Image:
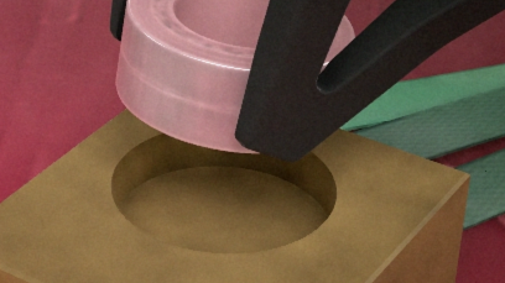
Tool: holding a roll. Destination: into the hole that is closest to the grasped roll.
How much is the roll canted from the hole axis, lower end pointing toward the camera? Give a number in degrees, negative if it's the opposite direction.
4

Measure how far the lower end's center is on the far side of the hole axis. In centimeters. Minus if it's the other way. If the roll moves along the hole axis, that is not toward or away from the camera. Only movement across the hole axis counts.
0.4

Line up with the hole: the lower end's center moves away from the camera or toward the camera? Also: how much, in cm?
toward, 0.4 cm

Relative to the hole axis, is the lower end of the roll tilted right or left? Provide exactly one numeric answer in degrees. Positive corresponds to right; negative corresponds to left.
-7

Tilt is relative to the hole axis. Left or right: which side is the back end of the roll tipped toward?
Right
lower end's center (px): [226, 96]
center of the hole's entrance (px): [223, 185]
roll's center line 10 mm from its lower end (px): [235, 48]
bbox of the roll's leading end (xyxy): [115, 45, 337, 154]
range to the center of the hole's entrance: 30.1 cm
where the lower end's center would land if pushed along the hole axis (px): [223, 174]
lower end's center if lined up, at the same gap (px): [227, 107]
